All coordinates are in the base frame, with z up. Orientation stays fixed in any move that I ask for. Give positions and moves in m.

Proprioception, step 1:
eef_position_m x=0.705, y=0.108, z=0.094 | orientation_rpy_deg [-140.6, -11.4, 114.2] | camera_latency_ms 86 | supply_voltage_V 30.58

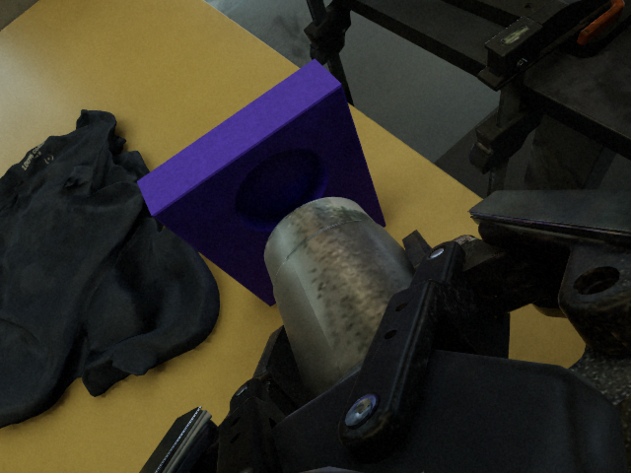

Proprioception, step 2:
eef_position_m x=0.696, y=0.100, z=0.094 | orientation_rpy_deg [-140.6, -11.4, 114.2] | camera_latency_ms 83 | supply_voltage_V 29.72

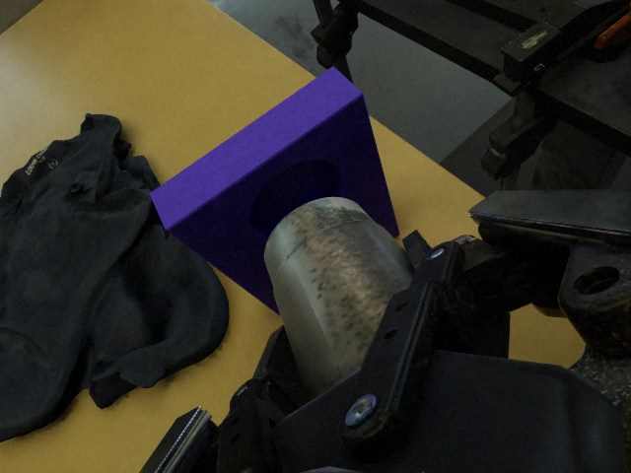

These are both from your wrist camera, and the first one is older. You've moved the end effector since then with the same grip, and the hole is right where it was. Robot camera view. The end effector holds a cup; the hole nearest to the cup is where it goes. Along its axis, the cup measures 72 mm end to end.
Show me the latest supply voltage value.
29.72 V
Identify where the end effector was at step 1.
x=0.705, y=0.108, z=0.094
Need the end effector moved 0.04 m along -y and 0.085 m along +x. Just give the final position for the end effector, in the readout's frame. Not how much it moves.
x=0.781, y=0.060, z=0.094
